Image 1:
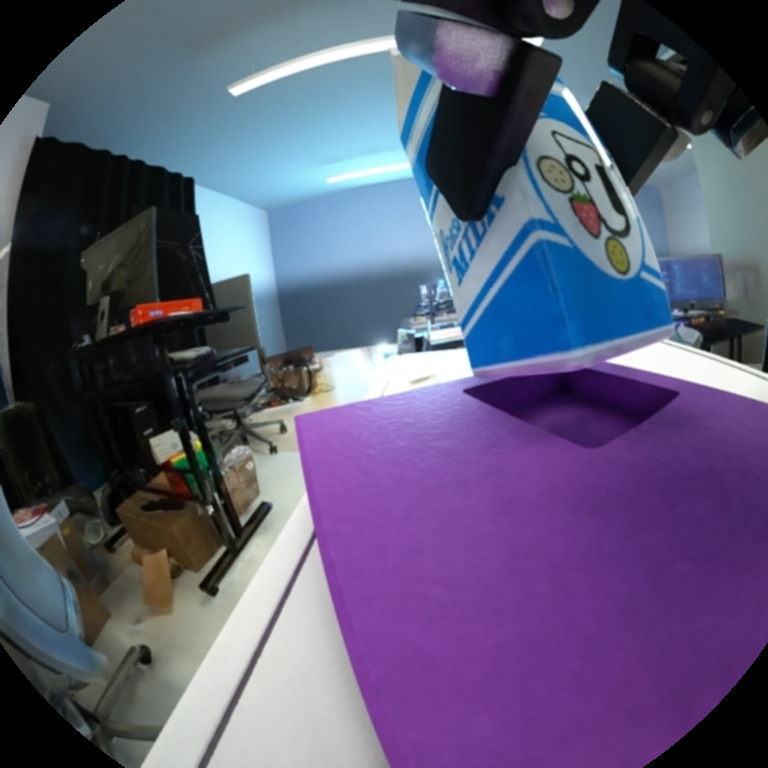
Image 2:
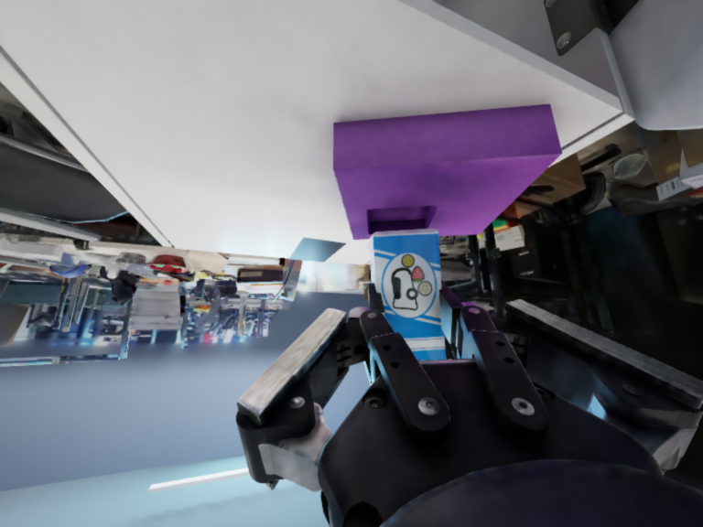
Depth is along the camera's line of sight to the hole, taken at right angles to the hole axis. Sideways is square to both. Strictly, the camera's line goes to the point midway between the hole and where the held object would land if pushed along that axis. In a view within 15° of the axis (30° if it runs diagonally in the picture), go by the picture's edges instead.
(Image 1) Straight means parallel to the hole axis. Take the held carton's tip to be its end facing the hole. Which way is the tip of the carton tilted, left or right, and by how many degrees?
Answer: Right, 13 degrees

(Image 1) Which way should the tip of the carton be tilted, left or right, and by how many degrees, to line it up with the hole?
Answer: Left, 13 degrees

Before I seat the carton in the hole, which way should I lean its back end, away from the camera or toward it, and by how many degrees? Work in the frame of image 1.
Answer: Toward the camera, by 8 degrees.
